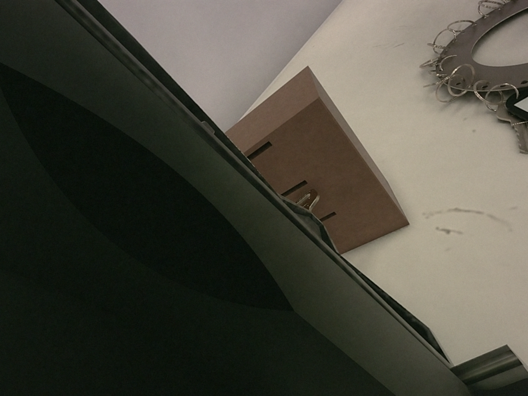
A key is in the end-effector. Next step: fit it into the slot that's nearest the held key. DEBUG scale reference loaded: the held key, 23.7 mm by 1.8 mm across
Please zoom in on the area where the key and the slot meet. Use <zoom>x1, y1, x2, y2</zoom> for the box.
<zoom>250, 150, 360, 260</zoom>
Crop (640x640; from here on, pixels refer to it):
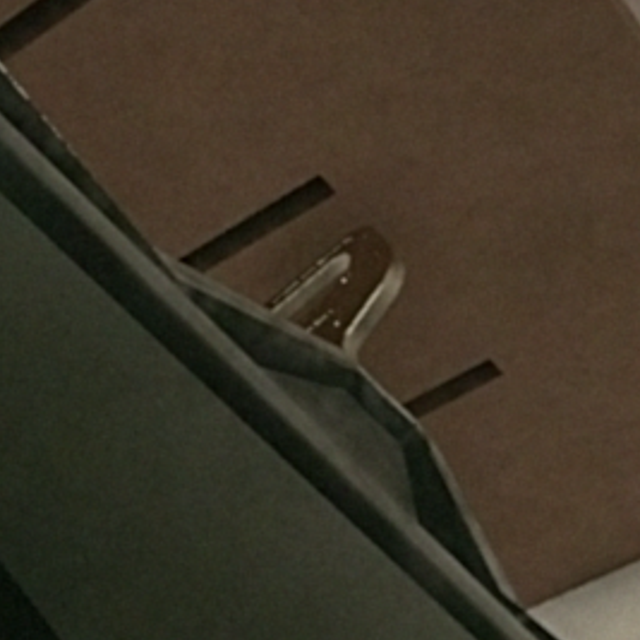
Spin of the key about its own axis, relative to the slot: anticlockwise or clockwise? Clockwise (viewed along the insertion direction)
Anticlockwise
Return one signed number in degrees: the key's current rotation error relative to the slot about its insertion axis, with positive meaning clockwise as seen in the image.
-8
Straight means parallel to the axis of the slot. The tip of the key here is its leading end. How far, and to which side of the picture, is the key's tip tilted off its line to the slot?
3° to the right
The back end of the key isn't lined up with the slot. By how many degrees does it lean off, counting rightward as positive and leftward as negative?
-3°
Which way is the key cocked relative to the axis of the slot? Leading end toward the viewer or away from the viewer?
Away
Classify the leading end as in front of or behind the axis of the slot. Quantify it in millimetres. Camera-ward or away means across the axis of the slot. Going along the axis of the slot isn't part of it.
1.3 mm in front
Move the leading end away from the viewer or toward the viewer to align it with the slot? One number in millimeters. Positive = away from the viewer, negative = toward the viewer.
1.3
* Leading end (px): (301, 282)
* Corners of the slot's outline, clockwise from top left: (130, 288), (319, 173), (337, 193), (148, 305)
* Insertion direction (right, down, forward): [0.00, -0.66, 0.75]
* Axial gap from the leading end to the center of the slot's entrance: 9.2 mm
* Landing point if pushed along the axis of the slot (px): (293, 225)
